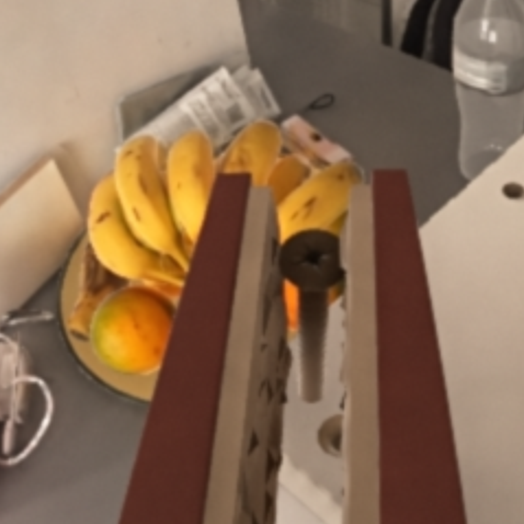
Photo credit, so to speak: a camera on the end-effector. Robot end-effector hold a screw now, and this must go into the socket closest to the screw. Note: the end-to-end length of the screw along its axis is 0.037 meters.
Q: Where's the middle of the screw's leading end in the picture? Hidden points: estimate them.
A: (311, 405)
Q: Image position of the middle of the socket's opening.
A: (342, 435)
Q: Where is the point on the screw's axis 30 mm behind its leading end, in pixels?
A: (313, 292)
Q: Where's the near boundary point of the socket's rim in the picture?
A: (345, 453)
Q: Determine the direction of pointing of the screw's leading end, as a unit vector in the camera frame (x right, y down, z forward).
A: [0.02, 0.56, 0.83]
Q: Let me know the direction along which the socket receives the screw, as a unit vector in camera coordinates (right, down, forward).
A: [0.15, 0.67, 0.73]
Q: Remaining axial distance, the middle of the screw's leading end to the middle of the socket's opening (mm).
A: 13 mm
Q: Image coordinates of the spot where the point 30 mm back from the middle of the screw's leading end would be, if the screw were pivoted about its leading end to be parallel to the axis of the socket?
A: (278, 260)
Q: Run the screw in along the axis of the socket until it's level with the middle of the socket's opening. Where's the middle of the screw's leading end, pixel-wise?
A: (321, 450)
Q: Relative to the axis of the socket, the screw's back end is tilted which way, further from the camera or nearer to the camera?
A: Nearer
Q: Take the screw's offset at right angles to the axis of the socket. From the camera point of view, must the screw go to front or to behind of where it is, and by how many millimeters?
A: To behind, 2 mm
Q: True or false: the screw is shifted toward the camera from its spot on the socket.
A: True
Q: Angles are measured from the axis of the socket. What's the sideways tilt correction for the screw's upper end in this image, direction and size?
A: Left, 5.6°
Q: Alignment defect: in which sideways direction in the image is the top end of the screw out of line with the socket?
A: Right
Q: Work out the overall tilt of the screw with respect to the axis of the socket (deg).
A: 11.0 degrees
